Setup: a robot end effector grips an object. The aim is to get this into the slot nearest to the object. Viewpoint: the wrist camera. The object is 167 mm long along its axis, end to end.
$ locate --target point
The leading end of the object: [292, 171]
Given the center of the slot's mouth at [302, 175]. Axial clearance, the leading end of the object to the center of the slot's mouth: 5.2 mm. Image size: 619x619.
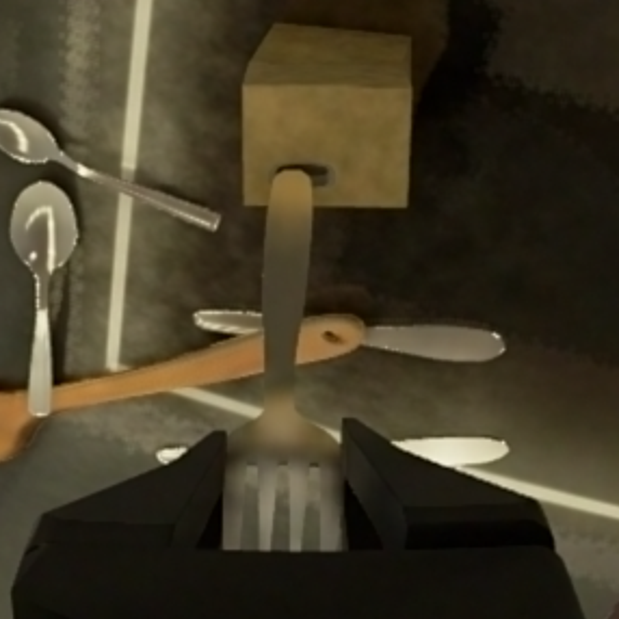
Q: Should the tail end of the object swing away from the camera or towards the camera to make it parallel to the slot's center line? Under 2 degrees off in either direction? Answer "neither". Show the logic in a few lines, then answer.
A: If it were straight, the object would be seen about 17° from end-on
It's seen about 30° from end-on
Its tail end leans 30 - 17 = 13° away from the camera, so its leading end points towards the camera
Final answer: towards

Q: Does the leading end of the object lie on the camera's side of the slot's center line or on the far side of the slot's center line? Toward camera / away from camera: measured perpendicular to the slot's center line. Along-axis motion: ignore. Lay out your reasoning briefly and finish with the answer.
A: Leading end at [292, 171], slot at [302, 175]
Gap along the axis ≈ 5.2 mm
Pushed straight in, it lands at [292, 166]
Its miss has a component of 9.2 px towards the camera
Scale that way ≈ 2.97 px/mm
Offset = 9.2 / 2.97 = 3.1 mm
Final answer: camera's side

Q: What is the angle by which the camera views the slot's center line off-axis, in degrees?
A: 18 degrees

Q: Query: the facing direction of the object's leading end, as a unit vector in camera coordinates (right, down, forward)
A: [0.08, -0.50, 0.86]

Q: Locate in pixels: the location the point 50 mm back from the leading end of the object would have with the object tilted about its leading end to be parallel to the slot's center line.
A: [290, 226]

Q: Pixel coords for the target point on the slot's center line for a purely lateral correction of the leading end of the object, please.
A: [302, 180]
